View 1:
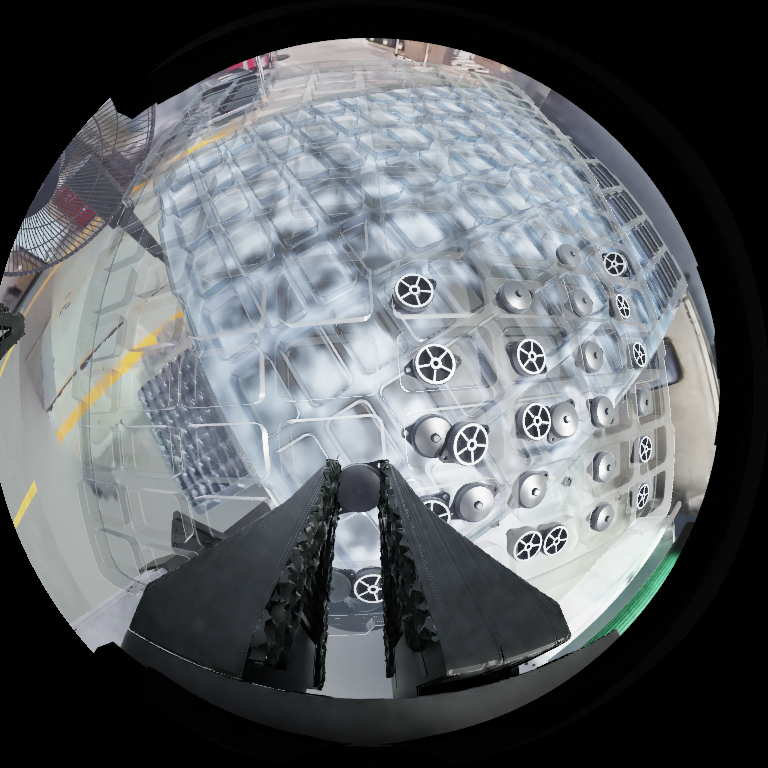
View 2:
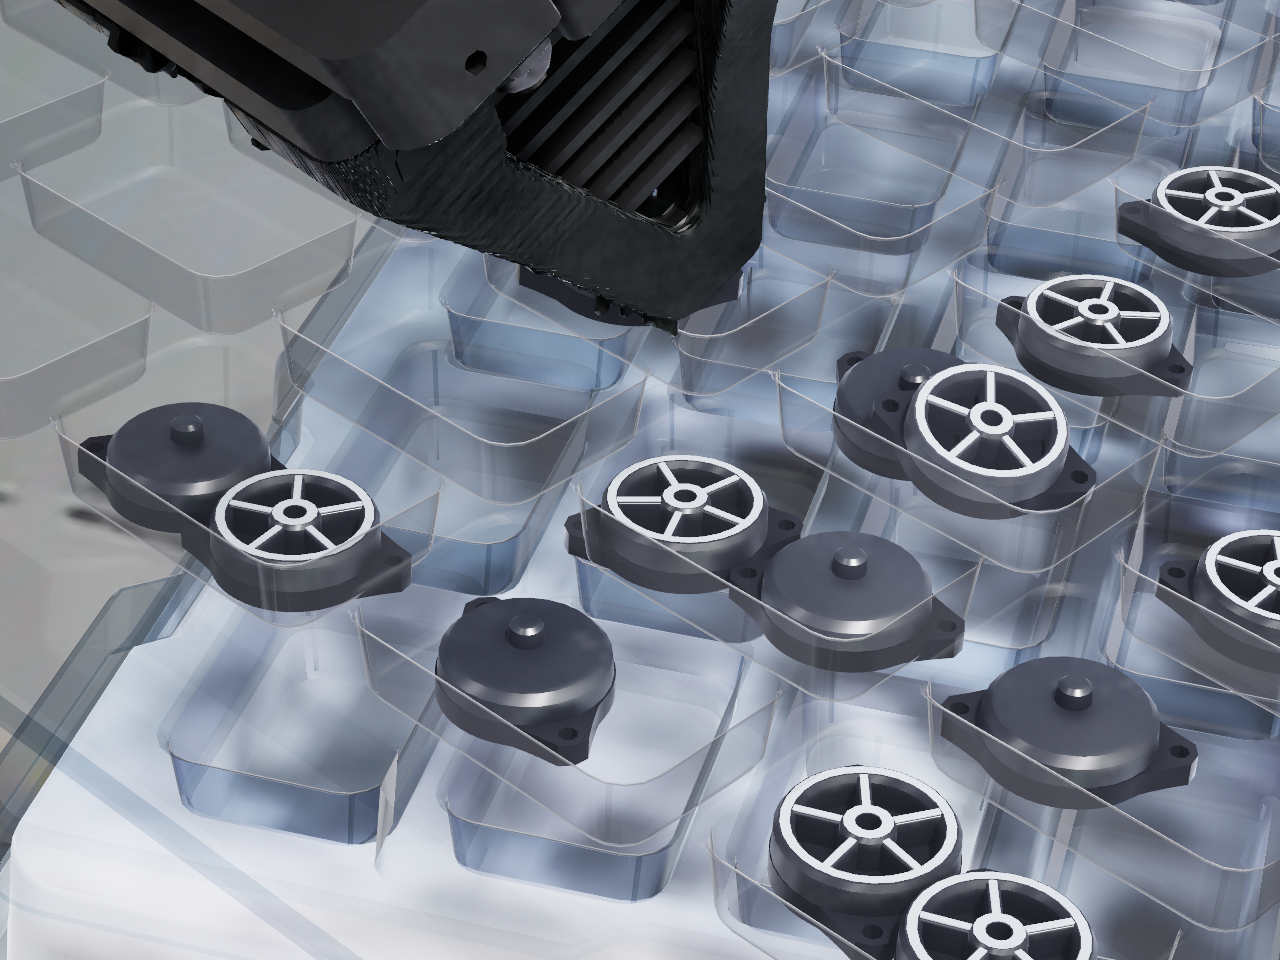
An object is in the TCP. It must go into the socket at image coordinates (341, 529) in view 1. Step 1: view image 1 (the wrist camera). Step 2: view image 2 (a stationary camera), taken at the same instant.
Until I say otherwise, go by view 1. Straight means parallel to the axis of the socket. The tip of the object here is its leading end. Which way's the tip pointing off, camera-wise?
Away from the camera.

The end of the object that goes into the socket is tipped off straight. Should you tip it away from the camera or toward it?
toward

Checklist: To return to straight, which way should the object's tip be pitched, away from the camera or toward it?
The tip should be pitched 2° toward the camera.

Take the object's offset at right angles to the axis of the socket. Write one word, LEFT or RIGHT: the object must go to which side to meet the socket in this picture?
LEFT

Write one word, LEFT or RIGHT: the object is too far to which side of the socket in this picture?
RIGHT

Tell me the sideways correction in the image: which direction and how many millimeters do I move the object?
Left, 4.5 mm

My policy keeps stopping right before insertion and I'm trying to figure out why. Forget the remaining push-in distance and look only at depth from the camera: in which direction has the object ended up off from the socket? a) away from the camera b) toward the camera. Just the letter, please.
b

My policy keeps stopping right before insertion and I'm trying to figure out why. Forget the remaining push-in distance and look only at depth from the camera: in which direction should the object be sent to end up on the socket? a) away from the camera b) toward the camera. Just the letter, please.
a
